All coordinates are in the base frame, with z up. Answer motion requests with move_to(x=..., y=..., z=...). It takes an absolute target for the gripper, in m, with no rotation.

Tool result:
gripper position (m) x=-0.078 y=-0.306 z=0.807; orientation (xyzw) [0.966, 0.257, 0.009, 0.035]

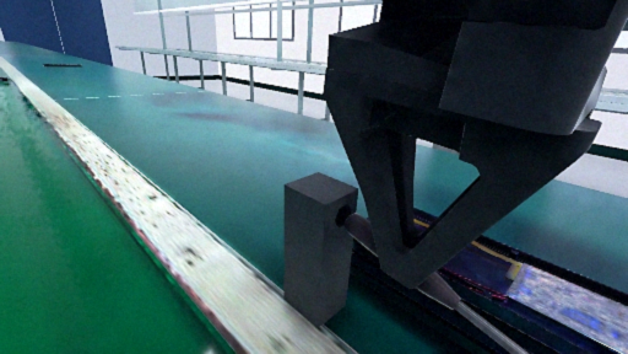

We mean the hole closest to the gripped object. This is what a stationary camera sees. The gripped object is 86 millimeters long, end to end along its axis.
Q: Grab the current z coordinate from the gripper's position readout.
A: 0.807 m
